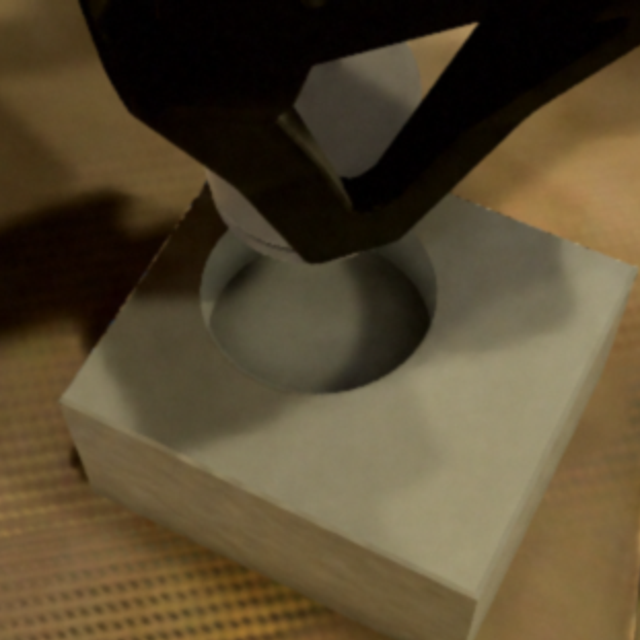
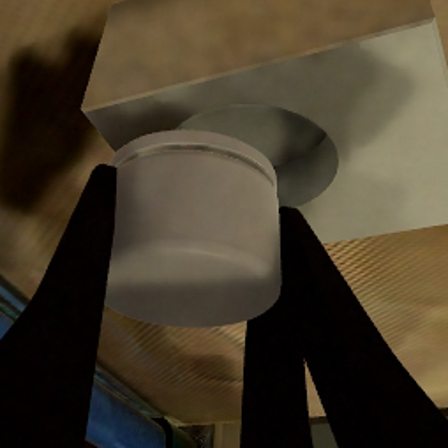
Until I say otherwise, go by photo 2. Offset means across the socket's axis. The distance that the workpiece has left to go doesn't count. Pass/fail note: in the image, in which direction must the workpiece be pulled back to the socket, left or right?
Right

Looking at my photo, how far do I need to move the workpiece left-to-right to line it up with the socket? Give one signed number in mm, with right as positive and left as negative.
+10.9 mm

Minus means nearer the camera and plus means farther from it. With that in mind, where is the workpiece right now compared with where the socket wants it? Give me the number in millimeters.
-8.0 mm

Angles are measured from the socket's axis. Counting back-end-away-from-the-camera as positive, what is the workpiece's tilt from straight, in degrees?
5 degrees

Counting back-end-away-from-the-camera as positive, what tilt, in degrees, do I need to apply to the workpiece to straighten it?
-5 degrees

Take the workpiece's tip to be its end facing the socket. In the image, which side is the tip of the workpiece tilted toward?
Left

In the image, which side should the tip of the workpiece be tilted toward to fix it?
Right
